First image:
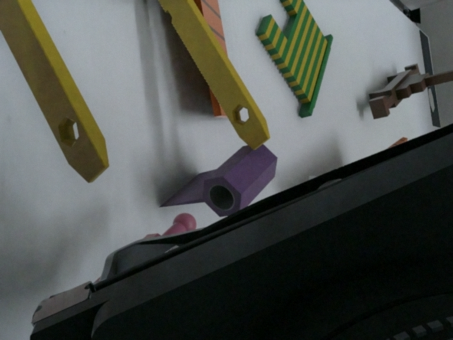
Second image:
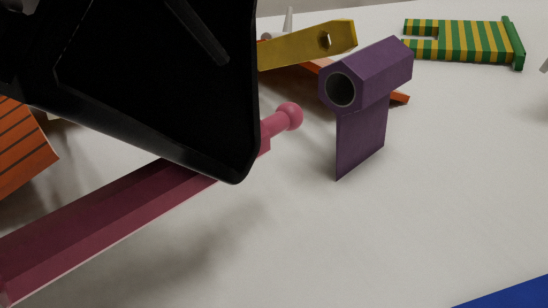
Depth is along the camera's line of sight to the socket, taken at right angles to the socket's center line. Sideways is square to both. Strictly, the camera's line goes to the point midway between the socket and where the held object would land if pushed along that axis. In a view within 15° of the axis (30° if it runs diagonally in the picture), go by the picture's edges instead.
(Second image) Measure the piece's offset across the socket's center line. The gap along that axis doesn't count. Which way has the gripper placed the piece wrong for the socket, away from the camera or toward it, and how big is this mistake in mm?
Away from the camera, 2.4 mm.
